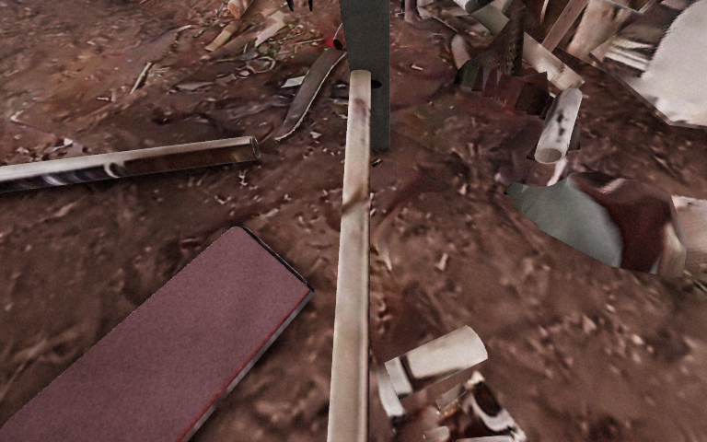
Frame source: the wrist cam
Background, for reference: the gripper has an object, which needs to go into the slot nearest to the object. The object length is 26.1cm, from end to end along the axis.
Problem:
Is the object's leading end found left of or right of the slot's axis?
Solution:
Left

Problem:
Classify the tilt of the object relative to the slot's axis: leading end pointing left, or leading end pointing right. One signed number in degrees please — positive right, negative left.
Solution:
0

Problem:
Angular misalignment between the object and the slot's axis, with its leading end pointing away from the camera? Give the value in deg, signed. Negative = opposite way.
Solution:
0

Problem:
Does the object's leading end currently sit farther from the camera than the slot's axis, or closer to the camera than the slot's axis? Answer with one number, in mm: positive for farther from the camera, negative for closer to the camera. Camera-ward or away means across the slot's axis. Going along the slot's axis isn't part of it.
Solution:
-9.3

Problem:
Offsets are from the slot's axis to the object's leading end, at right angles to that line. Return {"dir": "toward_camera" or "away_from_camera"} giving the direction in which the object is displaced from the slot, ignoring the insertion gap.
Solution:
{"dir": "toward_camera"}
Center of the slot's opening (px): (370, 84)
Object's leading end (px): (360, 72)
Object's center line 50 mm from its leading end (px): (358, 123)
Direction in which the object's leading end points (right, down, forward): [0.03, -0.90, 0.44]
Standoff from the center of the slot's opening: 1.1 mm
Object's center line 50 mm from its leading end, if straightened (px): (359, 123)
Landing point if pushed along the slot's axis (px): (360, 71)
